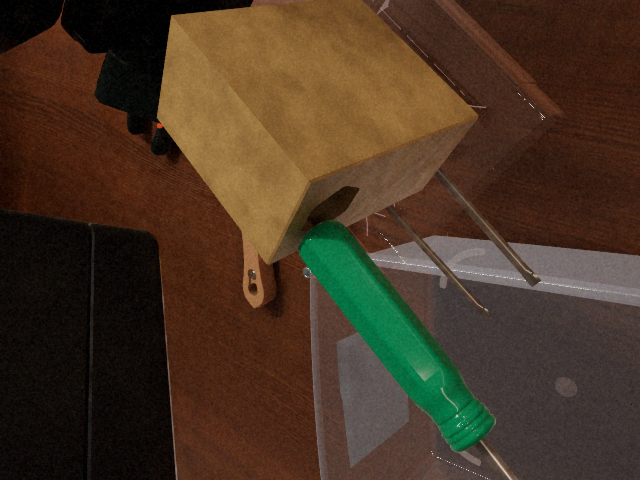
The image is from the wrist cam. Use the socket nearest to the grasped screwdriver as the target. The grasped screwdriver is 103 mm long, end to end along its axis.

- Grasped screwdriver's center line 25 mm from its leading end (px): (386,322)
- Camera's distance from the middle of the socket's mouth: 11.2 cm
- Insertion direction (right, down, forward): [-0.60, -0.75, 0.28]
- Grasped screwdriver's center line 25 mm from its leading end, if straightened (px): (387,321)
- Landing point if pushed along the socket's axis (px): (310,226)
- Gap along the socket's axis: 1 mm
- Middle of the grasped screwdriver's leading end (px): (314,230)
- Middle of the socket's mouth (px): (330,209)

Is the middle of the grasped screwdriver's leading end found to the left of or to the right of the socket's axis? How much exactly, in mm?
6 mm left
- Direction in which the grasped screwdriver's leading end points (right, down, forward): [-0.59, -0.75, 0.28]

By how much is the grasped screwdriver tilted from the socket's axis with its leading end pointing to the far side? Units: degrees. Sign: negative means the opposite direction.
0
